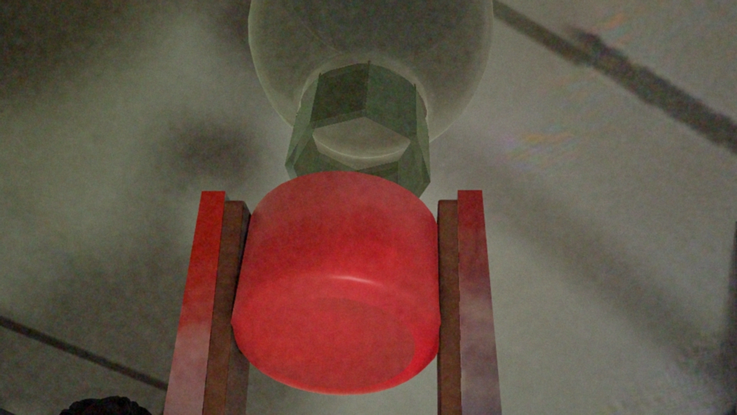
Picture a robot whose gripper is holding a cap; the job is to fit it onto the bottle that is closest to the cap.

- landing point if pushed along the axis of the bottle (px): (349, 187)

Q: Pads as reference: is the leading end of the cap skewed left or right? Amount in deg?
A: 0°
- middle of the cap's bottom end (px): (344, 231)

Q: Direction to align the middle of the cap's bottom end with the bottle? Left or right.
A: right

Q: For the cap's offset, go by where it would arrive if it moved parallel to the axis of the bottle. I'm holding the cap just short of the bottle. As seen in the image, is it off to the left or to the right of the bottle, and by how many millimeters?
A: To the left, 1.2 mm
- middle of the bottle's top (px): (357, 173)

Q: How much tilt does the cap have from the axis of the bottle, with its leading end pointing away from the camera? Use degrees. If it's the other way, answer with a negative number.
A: -12

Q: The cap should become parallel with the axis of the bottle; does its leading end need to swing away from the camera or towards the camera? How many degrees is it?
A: 12° away
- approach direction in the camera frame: [0.04, -0.57, 0.82]

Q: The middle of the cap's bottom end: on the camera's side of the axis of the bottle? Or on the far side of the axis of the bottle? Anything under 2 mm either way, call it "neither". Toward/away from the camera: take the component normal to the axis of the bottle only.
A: far side

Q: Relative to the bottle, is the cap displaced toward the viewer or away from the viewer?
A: Away from the viewer
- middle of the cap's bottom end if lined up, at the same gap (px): (353, 217)
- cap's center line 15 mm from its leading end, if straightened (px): (338, 289)
